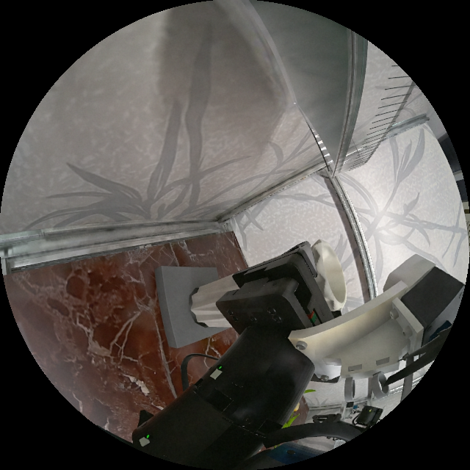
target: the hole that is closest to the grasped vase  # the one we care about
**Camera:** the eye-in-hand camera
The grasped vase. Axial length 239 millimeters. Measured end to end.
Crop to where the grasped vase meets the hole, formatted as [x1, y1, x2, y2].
[90, 200, 340, 450]
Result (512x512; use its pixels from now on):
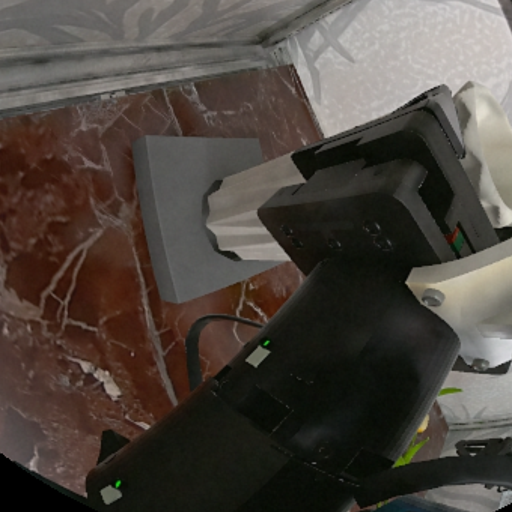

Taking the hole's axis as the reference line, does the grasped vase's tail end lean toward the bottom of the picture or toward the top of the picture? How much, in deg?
0°

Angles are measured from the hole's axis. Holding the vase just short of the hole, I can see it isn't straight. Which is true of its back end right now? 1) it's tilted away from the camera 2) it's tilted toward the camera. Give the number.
2

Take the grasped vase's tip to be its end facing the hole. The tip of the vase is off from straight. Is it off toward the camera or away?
away

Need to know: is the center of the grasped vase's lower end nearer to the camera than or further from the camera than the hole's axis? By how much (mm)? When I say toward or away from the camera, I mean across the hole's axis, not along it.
nearer, 4 mm

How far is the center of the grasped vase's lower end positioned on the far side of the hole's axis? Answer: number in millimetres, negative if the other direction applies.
-4

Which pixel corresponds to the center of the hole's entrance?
x=236, y=217

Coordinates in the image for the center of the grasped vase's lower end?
x=243, y=216

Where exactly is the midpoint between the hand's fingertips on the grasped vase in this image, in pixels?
x=467, y=147

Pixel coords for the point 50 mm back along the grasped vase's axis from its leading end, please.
x=273, y=212

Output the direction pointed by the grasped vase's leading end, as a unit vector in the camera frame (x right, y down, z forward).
[-0.61, 0.42, 0.67]

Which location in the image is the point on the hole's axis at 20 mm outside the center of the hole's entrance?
x=250, y=215

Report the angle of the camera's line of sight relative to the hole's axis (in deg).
43°

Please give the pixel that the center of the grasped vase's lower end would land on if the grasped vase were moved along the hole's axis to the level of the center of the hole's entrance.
x=233, y=218
